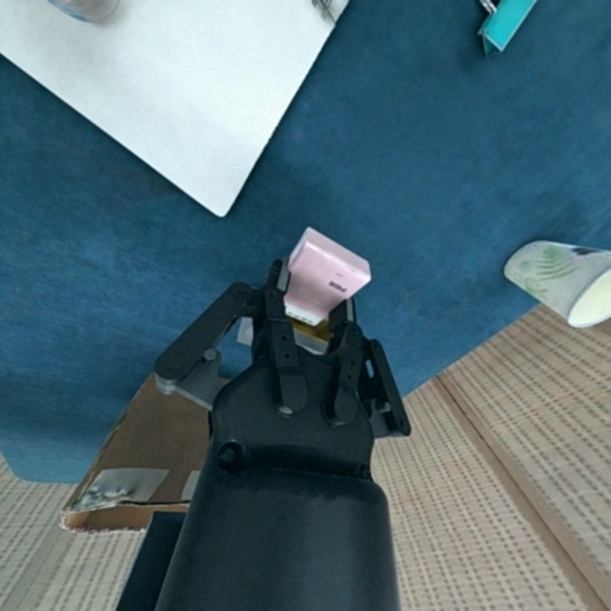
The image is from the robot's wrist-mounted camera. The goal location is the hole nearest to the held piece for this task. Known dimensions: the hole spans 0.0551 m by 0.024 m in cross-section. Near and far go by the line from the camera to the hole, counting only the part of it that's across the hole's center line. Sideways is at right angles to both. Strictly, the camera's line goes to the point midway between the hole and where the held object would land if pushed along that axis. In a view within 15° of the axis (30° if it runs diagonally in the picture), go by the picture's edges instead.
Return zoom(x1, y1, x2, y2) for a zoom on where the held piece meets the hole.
zoom(200, 160, 390, 350)
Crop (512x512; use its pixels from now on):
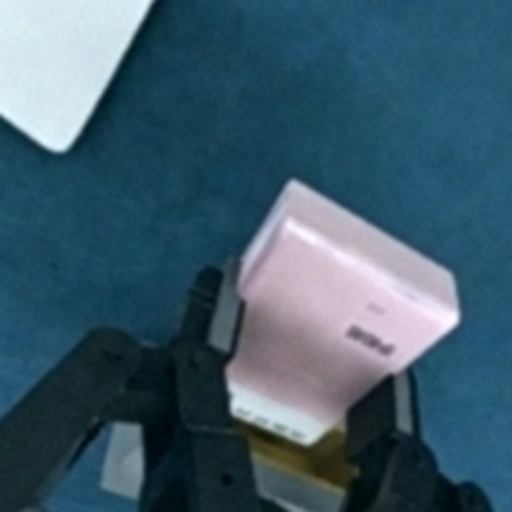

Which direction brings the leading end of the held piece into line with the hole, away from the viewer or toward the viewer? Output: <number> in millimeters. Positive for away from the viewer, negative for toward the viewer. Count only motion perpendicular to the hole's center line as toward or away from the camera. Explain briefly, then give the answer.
Leading end at (248, 399), hole at (298, 439)
Gap along the axis ≈ 3.5 mm
Pushed straight in, it lands at (243, 403)
Its miss has a component of 22.6 px toward the viewer
Scale that way ≈ 2.07 px/mm
Offset = 22.6 / 2.07 = 10.9 mm
So: 10.9

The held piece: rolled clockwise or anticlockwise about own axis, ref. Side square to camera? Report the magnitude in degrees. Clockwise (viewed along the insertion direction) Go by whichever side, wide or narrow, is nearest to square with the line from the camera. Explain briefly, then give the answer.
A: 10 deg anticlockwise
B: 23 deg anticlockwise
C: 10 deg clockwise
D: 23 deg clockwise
Across its leading end, its midline runs from (181, 370) to (310, 425)
Square to the camera, that would run from (192, 351) to (303, 446)
So it's rolled about 23° anticlockwise
So: B
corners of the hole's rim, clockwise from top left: (239, 382), (357, 439), (355, 494), (227, 440)
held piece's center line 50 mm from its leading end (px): (326, 308)
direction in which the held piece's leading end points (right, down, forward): [-0.49, 0.52, 0.70]
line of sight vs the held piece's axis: 43 deg
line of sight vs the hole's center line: 43 deg
